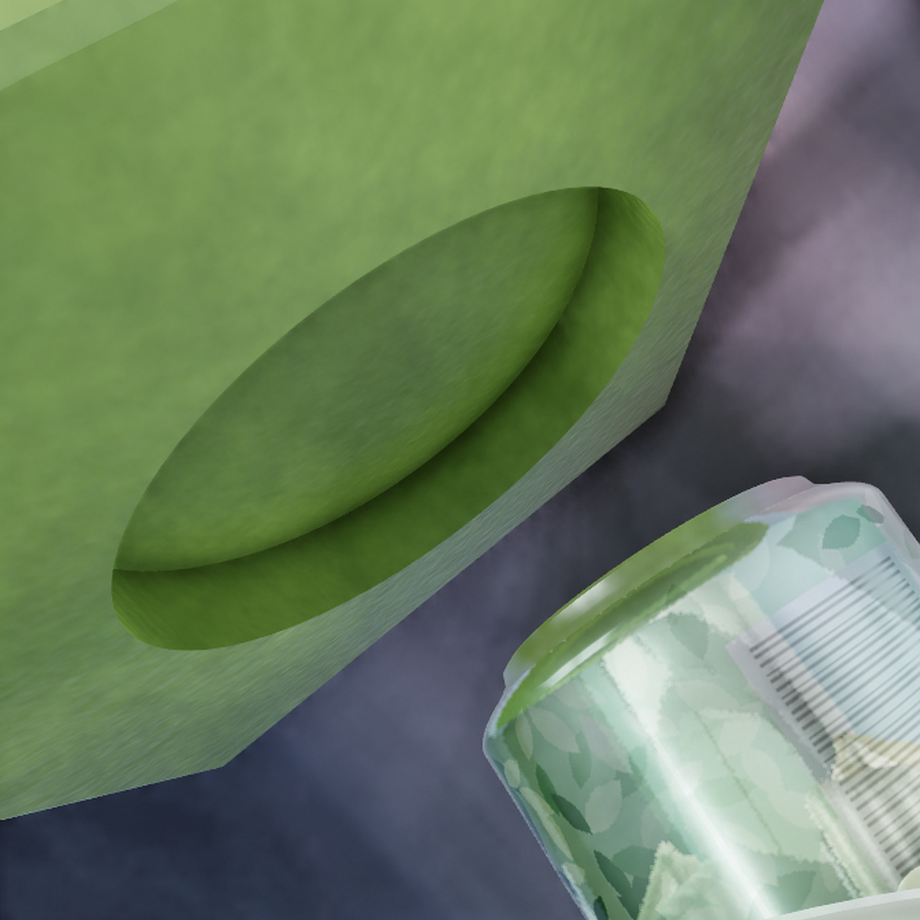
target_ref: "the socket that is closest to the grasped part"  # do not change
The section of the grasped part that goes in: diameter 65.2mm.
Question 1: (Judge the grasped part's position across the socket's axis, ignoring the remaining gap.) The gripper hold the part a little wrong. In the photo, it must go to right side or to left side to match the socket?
Left side
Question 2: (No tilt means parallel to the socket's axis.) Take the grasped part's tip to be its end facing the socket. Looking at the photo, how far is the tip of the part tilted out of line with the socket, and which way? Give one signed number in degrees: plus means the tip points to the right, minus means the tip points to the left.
9°
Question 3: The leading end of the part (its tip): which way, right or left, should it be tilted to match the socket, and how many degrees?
Left, 9°
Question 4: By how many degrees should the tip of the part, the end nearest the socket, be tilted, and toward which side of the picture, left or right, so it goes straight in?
9° to the left
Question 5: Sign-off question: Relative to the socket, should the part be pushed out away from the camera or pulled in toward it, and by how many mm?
In toward the camera, 22.4 mm
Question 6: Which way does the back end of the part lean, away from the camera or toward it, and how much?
Toward the camera, 8 degrees.
